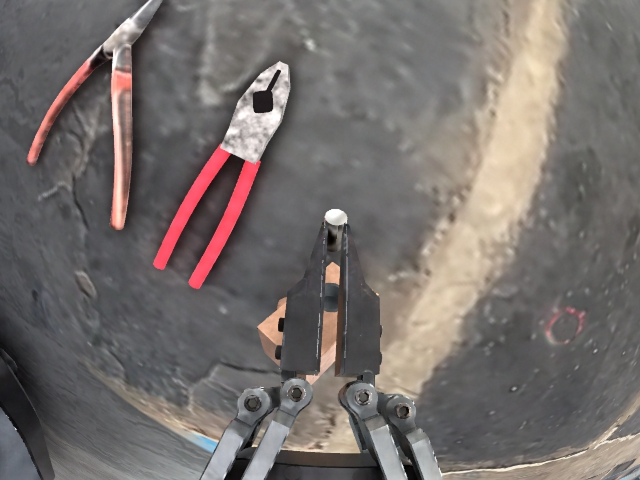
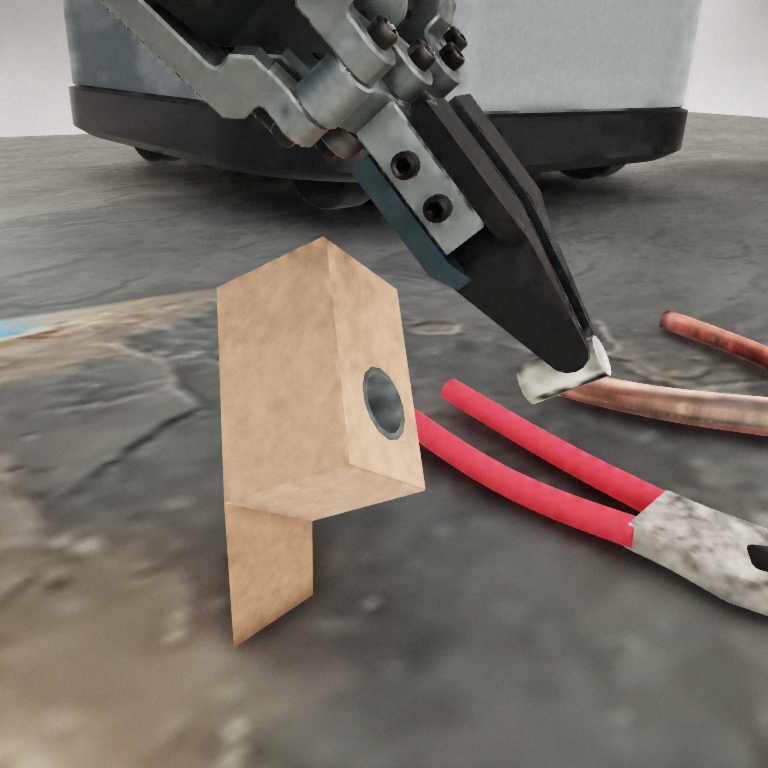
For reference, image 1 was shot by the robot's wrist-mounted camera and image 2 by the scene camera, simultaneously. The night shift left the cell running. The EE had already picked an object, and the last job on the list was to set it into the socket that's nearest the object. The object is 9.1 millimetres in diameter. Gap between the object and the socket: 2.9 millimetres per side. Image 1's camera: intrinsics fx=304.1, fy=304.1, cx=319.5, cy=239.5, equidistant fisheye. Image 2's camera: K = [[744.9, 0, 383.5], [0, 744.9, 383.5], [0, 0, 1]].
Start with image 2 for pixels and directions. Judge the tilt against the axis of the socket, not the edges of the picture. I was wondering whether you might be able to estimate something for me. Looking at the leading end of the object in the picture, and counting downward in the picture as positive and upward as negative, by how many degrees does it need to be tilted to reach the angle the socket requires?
-3°
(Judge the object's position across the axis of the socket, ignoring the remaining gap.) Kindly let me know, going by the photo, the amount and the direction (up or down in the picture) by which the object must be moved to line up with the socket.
Up, 6.2 mm
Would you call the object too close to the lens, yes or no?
No
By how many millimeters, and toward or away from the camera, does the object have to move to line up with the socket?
3.8 mm toward the camera.
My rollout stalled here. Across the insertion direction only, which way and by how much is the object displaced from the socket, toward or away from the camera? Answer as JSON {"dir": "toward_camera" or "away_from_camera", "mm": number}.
{"dir": "away_from_camera", "mm": 3.8}
